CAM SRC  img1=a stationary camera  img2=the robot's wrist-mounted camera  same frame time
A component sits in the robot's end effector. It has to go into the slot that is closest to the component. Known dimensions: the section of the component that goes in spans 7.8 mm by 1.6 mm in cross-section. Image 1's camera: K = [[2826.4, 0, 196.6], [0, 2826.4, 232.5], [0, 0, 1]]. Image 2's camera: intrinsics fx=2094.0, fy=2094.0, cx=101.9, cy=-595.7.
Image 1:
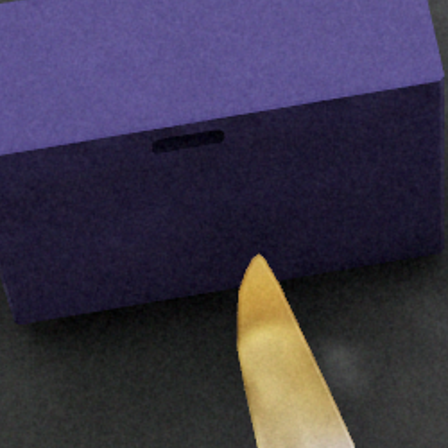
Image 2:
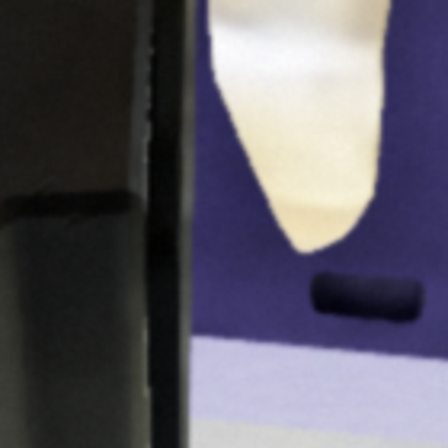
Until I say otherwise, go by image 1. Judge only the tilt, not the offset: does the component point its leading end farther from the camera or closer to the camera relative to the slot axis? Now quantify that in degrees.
1 deg closer

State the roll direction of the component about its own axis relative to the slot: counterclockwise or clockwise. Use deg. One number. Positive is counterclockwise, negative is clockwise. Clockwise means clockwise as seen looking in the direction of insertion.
-3

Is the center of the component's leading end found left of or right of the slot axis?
right

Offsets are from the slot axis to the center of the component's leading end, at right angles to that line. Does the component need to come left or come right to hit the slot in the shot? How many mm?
Left, 6.1 mm

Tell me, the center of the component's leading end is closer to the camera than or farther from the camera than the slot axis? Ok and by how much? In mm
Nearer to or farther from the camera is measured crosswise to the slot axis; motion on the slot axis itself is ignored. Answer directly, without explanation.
3.4 mm closer

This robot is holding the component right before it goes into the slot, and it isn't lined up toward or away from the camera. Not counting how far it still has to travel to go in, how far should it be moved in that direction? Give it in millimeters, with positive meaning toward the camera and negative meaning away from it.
-3.4 mm

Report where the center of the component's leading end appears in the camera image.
(255, 253)

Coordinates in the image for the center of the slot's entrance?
(187, 141)

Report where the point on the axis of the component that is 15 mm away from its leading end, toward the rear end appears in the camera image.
(276, 358)

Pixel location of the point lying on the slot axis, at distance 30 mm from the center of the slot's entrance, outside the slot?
(222, 343)

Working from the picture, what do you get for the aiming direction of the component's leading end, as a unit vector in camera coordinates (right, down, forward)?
[-0.17, -0.87, 0.46]

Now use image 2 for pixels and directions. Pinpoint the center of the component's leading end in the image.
(306, 249)

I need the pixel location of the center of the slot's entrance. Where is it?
(367, 298)

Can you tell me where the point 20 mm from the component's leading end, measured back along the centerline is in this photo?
(315, 144)

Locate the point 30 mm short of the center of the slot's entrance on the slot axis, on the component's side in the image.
(394, 162)

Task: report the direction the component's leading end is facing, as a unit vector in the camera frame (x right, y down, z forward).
[0.04, 0.67, 0.74]

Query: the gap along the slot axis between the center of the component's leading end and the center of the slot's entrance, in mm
19.9

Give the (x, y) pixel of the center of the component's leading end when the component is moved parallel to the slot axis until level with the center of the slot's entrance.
(296, 332)

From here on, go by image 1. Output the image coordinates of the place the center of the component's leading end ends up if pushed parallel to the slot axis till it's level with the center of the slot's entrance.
(231, 120)

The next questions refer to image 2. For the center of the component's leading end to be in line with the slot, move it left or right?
right
